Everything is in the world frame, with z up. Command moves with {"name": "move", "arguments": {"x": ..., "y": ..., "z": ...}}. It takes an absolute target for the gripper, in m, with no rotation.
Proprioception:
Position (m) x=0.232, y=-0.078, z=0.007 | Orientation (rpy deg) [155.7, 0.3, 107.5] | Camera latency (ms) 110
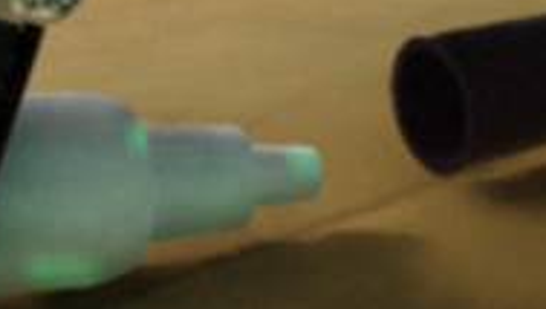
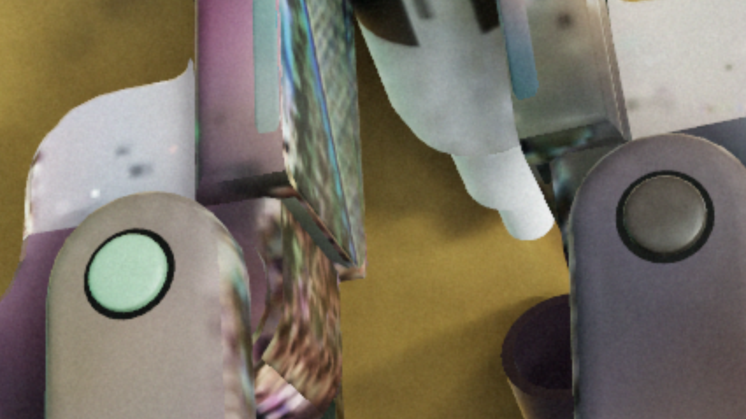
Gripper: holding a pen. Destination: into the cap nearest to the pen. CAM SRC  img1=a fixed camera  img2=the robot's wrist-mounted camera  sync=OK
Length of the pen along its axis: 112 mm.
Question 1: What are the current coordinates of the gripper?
x=0.232, y=-0.078, z=0.007
